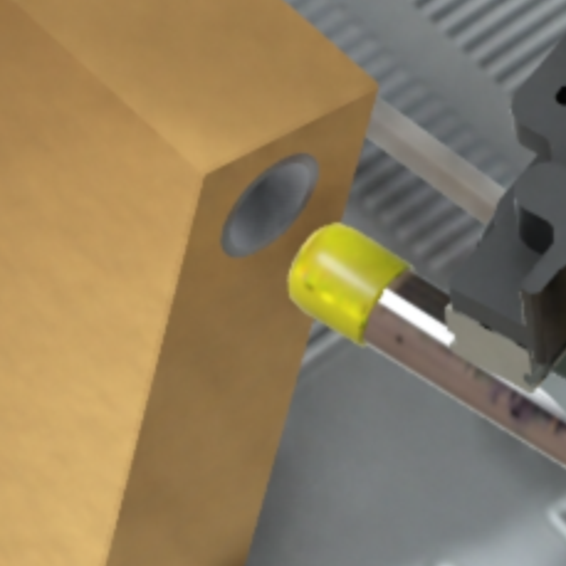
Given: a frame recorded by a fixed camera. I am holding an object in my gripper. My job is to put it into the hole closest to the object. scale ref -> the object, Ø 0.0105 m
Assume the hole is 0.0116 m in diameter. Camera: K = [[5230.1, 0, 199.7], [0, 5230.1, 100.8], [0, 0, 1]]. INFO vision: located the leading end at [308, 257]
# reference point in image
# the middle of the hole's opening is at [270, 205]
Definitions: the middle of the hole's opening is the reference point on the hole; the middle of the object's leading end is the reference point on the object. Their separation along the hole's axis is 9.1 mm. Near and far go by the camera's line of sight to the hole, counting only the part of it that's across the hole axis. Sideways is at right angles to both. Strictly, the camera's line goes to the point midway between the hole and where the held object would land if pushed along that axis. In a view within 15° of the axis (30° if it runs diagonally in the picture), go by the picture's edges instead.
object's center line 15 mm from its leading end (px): [421, 327]
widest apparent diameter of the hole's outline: 106 px
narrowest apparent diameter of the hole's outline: 47 px
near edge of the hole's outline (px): [252, 189]
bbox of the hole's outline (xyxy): [230, 163, 309, 247]
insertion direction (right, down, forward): [-0.66, -0.59, 0.46]
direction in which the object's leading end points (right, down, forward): [-0.80, -0.49, 0.35]
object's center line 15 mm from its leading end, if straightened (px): [402, 342]
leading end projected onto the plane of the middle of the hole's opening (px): [252, 206]

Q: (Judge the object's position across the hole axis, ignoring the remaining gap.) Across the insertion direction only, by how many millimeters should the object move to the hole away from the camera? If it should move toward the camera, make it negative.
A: +3.2 mm

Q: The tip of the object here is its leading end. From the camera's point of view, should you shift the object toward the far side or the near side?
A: The far side

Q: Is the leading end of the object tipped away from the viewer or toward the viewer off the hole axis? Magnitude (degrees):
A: toward, 7°

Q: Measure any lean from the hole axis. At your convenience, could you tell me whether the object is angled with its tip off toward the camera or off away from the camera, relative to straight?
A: Toward

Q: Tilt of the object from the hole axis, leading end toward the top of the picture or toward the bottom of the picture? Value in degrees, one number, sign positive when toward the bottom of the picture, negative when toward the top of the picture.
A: 10

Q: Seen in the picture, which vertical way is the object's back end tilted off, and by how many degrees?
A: Up, 10°
